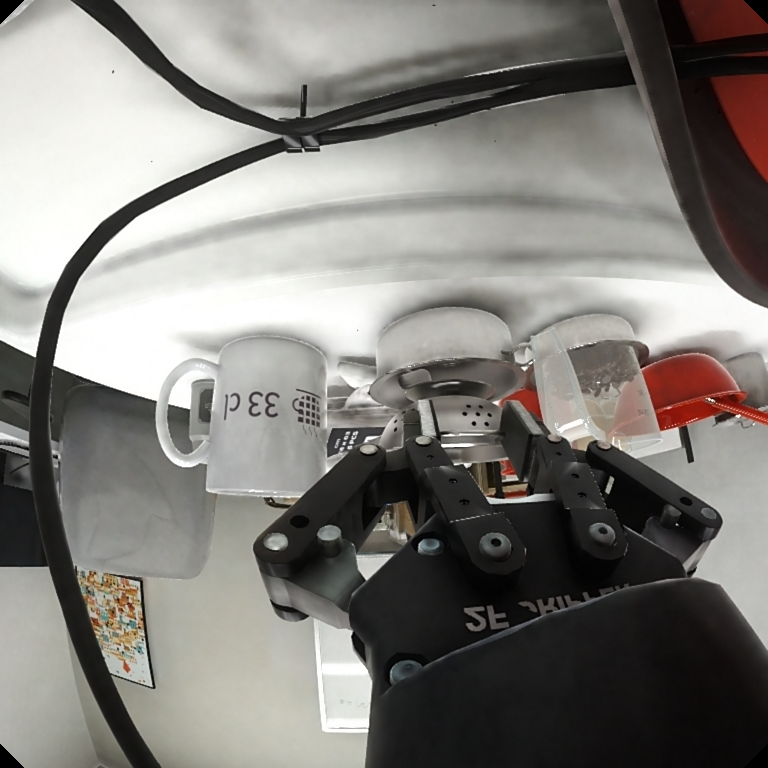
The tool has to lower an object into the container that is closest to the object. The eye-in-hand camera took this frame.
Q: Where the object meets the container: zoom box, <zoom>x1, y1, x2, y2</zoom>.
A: <zoom>290, 230, 560, 500</zoom>
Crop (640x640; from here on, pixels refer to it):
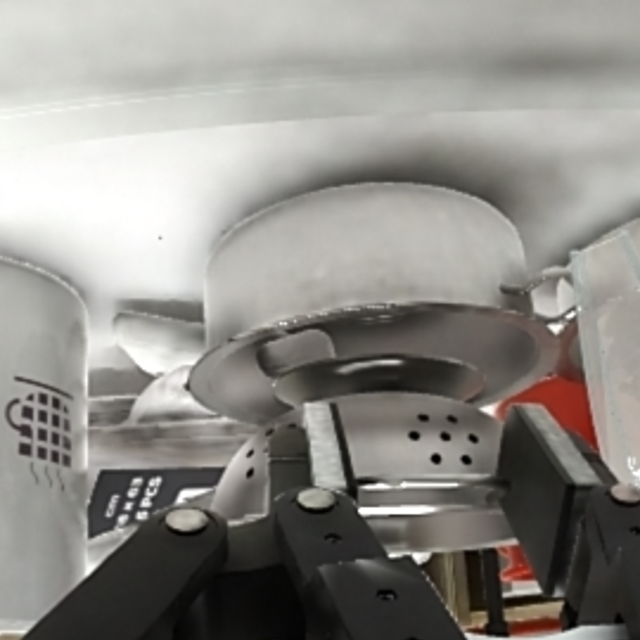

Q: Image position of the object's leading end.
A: (379, 385)

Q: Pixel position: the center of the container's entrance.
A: (375, 380)

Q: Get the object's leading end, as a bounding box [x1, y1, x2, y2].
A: [274, 352, 484, 411]

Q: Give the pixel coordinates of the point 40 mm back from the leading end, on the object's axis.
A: (382, 536)

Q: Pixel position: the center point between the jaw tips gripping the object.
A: (416, 448)

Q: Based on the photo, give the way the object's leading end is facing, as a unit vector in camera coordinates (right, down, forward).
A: [0.02, -0.96, 0.30]

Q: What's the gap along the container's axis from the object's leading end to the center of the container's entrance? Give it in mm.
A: 2.0 mm

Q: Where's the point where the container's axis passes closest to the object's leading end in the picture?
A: (376, 387)

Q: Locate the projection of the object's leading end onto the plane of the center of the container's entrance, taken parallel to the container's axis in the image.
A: (378, 378)

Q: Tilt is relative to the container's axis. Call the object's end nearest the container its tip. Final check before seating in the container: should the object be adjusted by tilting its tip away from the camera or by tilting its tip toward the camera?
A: It should be adjusted by tilting its tip 1.9° away from the camera.

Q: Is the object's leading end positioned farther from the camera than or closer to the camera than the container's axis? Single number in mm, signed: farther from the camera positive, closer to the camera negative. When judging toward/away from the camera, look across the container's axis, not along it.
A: -1.3

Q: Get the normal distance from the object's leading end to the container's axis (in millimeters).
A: 1.6 mm
